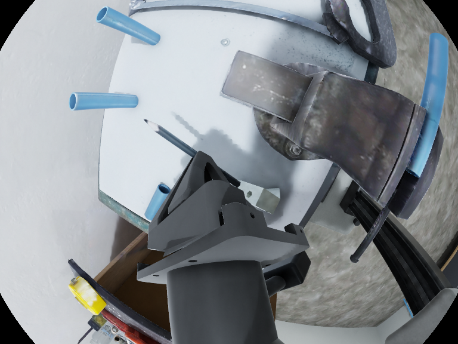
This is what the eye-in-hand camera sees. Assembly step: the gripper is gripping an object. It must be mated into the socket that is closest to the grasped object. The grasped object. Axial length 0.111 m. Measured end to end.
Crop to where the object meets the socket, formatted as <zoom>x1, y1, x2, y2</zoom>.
<zoom>180, 150, 280, 250</zoom>
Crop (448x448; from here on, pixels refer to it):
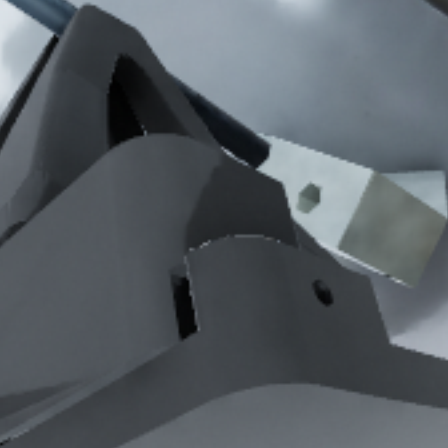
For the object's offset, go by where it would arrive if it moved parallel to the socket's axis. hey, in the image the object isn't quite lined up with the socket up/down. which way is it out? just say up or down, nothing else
up
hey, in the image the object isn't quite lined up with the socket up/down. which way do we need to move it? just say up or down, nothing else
down
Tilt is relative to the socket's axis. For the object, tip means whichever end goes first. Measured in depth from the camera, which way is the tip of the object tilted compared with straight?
Toward the camera
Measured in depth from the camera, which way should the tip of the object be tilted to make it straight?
Away from the camera
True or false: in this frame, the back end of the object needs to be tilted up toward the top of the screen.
False
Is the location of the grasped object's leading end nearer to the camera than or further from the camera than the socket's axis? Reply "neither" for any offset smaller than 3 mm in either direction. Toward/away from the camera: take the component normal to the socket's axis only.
neither
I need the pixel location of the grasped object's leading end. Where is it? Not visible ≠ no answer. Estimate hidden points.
(260, 155)
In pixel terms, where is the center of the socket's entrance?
(309, 198)
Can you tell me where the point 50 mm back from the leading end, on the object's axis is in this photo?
(85, 35)
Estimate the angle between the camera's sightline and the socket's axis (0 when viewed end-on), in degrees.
48°
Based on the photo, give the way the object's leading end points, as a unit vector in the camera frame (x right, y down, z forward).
[0.73, 0.52, 0.45]
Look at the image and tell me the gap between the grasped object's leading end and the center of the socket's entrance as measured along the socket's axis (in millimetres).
20.9 mm
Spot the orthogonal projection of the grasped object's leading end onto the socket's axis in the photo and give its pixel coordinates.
(250, 164)
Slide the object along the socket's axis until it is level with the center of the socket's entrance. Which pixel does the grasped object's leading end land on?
(318, 189)
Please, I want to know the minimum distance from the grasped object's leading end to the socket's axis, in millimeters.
3.3 mm
